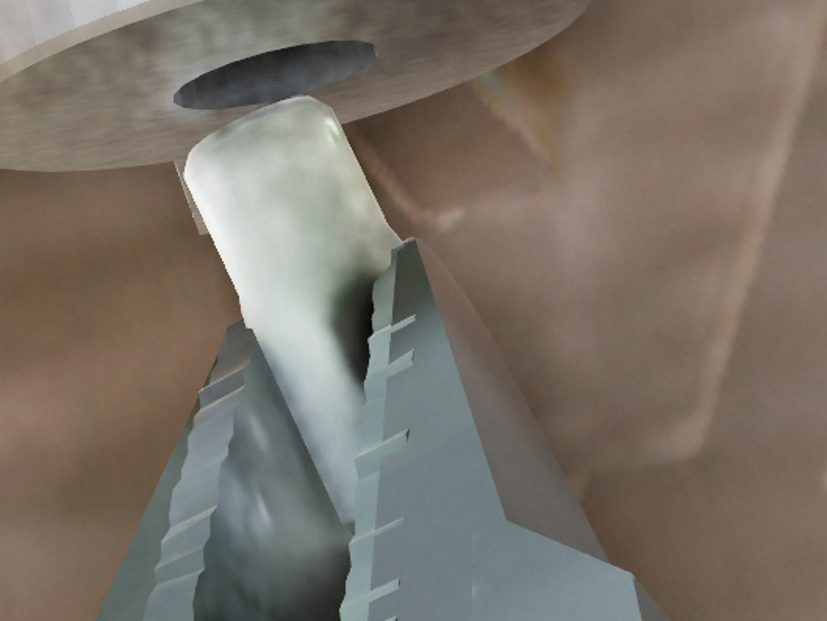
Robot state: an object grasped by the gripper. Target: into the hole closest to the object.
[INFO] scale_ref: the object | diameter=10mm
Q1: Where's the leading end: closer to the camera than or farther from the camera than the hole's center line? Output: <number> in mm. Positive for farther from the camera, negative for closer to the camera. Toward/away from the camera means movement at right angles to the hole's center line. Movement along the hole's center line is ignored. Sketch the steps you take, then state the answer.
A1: Leading end at [251, 128], hole at [276, 76]
Gap along the axis ≈ 2.0 mm
Pushed straight in, it lands at [242, 93]
Its miss has a component of 9.0 px farther from the camera
Scale that way ≈ 4.17 px/mm
Offset = 9.0 / 4.17 = 2.2 mm
So: 2.2
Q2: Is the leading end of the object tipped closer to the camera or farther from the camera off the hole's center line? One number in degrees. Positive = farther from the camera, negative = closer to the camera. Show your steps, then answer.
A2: If it were straight, the object would be seen about 78° from end-on
It's seen about 79° from end-on
Its rear end leans 79 - 78 = 1° farther from the camera, so its leading end points closer to the camera
So: -1
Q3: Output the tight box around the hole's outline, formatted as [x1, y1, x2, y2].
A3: [173, 40, 380, 109]
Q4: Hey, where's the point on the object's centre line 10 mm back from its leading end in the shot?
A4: [328, 292]
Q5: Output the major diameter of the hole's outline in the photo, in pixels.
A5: 213
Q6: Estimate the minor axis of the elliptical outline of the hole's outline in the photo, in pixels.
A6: 49
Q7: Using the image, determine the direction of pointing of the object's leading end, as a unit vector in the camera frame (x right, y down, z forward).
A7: [-0.43, -0.90, 0.12]
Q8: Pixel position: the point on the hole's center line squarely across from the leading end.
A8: [285, 111]
